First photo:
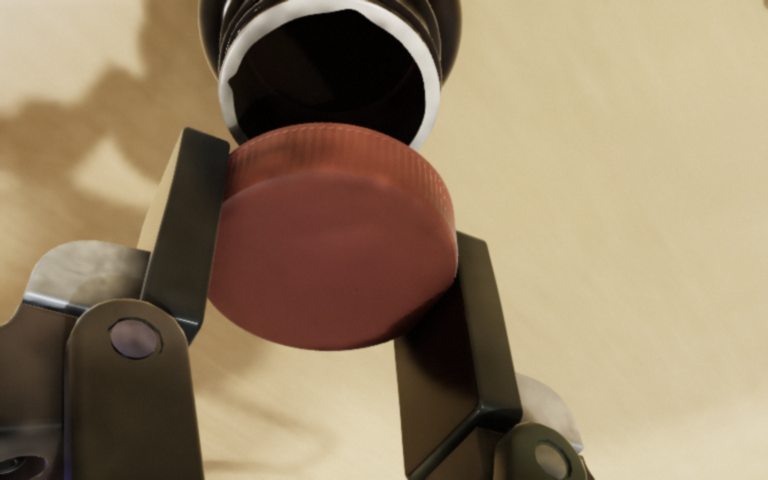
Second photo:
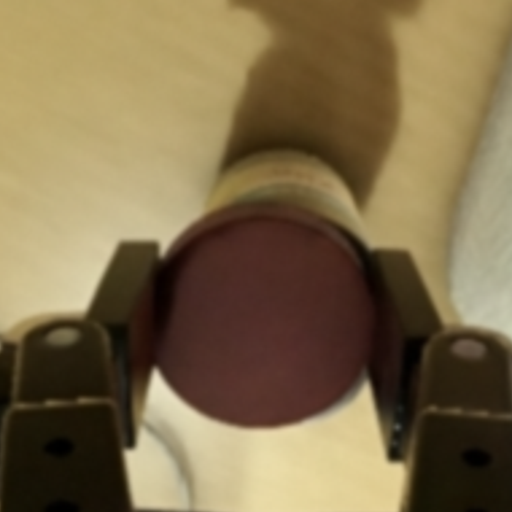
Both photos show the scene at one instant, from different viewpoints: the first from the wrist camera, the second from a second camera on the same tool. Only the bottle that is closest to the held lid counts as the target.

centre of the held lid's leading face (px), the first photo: [328, 224]
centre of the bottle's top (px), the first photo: [330, 102]
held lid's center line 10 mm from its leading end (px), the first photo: [326, 268]
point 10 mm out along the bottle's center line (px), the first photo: [329, 138]
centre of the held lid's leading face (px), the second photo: [260, 307]
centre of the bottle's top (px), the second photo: [292, 356]
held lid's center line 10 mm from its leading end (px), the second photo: [260, 329]
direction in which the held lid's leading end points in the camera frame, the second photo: [-0.02, -0.30, 0.95]
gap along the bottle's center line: 9.7 mm
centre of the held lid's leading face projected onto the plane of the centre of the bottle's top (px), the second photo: [259, 286]
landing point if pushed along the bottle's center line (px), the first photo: [329, 187]
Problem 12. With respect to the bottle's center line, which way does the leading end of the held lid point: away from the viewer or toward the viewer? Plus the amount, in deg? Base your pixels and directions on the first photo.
toward, 3 degrees
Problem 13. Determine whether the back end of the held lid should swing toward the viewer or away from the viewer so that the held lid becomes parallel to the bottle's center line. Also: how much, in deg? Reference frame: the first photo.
toward, 3 degrees
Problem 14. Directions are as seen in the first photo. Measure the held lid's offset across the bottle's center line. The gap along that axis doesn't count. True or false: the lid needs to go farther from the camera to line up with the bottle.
False
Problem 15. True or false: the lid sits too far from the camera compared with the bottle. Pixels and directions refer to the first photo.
True
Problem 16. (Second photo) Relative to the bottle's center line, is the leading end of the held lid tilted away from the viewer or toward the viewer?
away
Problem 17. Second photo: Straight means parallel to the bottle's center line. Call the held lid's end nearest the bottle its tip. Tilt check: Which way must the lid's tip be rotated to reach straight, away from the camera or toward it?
The tip must be rotated 3° toward the camera.
